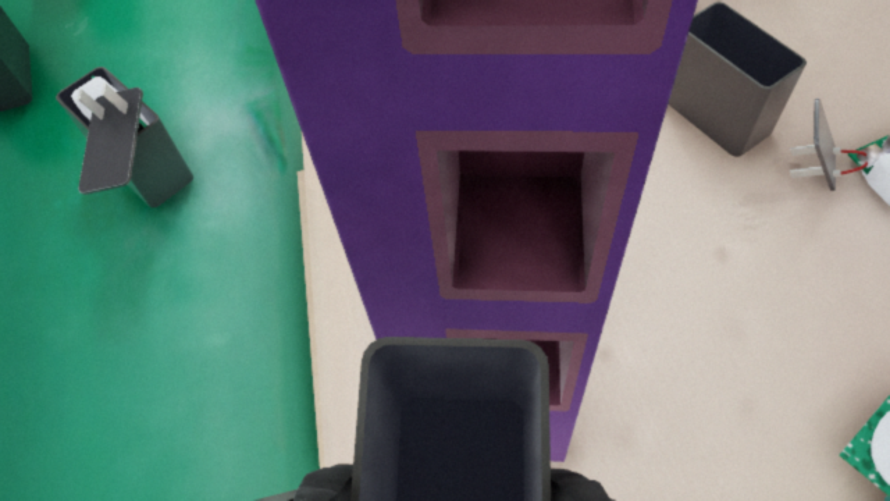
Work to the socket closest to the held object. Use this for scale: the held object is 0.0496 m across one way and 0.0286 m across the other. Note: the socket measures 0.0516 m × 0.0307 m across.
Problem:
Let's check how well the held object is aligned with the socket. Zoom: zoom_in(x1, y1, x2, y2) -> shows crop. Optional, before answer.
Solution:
zoom_in(190, 21, 670, 501)
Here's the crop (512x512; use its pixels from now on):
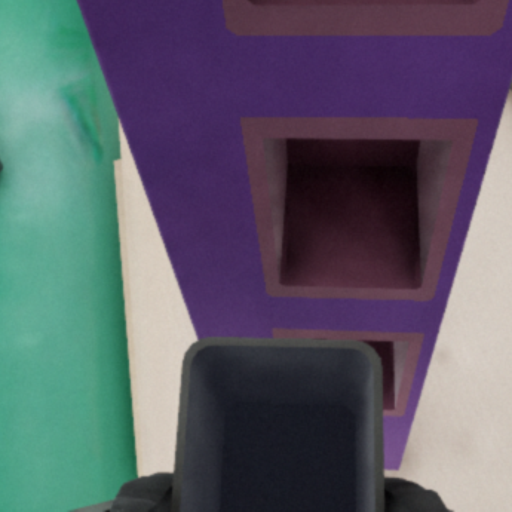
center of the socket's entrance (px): (352, 224)
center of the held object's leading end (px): (287, 373)
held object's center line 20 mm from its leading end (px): (283, 494)
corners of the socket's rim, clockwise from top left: (262, 138), (453, 140), (420, 289), (279, 285)
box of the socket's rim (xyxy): [262, 138, 453, 289]
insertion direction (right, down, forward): [0.06, -0.86, 0.51]
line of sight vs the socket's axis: 58°
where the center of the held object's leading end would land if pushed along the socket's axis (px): (295, 228)
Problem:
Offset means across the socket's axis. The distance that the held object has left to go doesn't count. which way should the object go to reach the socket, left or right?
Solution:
right
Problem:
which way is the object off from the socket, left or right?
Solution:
left
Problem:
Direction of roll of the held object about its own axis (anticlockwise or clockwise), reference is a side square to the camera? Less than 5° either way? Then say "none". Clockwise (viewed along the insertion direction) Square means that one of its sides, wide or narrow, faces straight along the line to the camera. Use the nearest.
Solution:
none
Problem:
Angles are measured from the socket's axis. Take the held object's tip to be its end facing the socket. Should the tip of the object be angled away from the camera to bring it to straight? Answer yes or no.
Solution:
yes
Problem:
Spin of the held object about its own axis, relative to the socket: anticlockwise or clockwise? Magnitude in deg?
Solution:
clockwise, 1°
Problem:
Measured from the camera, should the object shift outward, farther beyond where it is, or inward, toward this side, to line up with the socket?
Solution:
Inward
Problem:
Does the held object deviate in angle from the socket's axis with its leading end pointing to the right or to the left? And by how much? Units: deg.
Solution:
left, 1°
